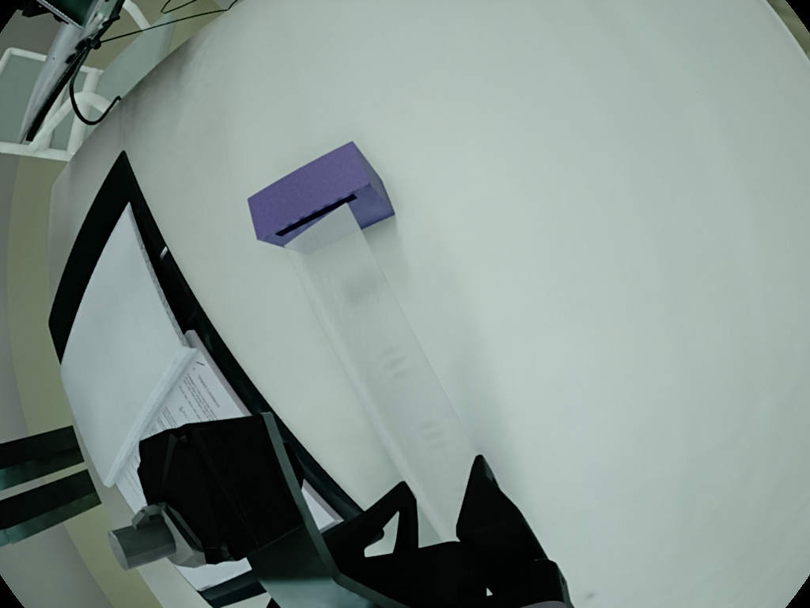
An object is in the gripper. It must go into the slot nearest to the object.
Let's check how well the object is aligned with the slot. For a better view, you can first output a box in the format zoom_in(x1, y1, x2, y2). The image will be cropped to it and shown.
zoom_in(140, 90, 520, 470)
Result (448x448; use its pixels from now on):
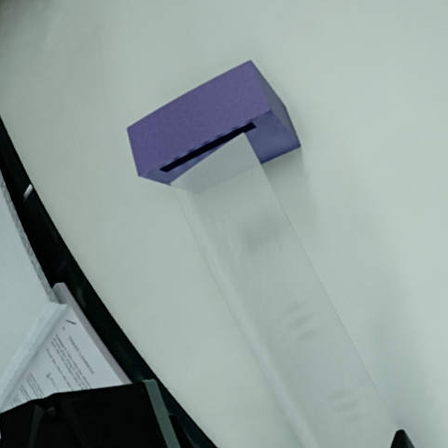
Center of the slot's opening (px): (206, 148)
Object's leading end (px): (205, 159)
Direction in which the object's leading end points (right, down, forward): [-0.46, -0.89, 0.07]
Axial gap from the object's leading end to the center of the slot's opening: 3 mm
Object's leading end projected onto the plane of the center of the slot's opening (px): (204, 154)
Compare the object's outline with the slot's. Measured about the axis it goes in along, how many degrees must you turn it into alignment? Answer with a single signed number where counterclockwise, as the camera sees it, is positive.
-4 degrees
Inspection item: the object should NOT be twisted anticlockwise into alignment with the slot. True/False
True
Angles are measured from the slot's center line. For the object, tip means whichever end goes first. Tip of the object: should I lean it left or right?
Right.
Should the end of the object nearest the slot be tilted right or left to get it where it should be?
right
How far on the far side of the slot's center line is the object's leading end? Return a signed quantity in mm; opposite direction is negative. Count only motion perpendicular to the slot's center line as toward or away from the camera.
+6
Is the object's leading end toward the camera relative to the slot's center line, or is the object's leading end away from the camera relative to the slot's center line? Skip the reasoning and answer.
Away
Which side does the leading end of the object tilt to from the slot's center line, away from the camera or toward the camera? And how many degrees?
Away, 1 degree
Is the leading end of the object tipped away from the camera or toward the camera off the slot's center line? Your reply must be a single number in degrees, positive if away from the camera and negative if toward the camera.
+1
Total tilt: 7 degrees
